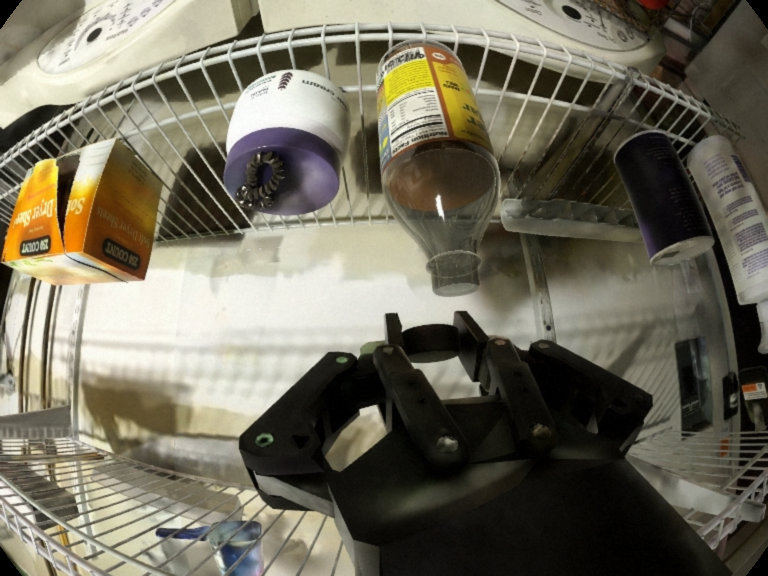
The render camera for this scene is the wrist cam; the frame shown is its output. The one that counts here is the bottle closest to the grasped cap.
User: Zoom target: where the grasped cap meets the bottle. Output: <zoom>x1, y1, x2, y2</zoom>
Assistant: <zoom>330, 230, 520, 420</zoom>
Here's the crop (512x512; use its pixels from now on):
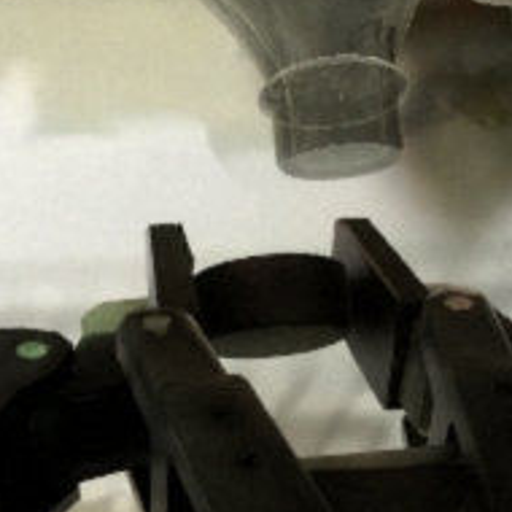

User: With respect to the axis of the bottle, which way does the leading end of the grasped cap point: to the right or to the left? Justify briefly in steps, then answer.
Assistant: Leading end at [267, 278]
10 mm back along its center line: [272, 329]
If it were straight, that would be at [270, 330]
The difference has a component of 2.1 px to the right
At about 5.34 px/mm, that's 2.1 / 5.34 = 0.4 mm
Its tail end leans asin(0.4 / 10) = 2° that way, so its leading end points to the left
So: Left

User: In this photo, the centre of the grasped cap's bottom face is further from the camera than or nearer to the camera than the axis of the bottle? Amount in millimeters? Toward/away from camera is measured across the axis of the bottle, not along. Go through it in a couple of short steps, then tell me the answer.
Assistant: Leading end at [267, 278], bottle at [341, 163]
Gap along the axis ≈ 19.1 mm
Pushed straight on, it lands at [260, 181]
Its miss has a component of 10.2 px further from the camera
Scale that way ≈ 1.47 px/mm
Offset = 10.2 / 1.47 = 6.9 mm
So: Further, 6.9 mm

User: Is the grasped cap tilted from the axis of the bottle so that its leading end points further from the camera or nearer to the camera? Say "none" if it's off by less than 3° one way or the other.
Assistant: Further

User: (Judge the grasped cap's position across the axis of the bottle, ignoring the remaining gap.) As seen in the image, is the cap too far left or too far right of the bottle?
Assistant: Too far left

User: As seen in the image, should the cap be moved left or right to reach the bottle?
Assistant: Right
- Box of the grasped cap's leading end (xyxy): [188, 252, 345, 300]
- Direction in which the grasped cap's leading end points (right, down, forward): [-0.05, -0.90, 0.43]
